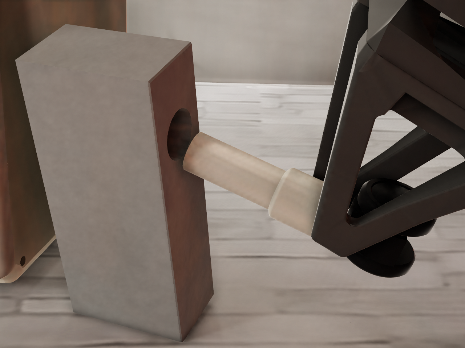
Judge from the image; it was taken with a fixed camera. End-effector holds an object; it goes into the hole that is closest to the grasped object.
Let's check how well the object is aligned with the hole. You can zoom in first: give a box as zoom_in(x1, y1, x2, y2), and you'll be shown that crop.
zoom_in(160, 60, 370, 270)
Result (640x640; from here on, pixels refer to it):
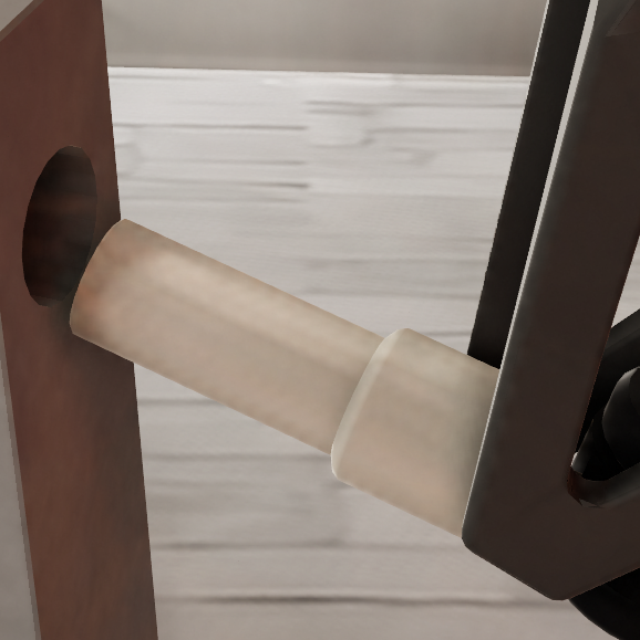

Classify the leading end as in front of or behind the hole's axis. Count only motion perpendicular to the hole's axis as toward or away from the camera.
Behind

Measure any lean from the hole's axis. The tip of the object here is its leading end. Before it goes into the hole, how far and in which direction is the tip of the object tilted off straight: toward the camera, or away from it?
11° toward the camera

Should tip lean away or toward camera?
away

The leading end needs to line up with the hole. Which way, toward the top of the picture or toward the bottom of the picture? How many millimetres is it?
5 mm up
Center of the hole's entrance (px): (60, 226)
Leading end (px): (97, 275)
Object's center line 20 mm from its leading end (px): (242, 342)
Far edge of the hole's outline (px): (93, 233)
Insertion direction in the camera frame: [-0.92, -0.19, 0.35]
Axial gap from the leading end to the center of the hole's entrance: 4 mm
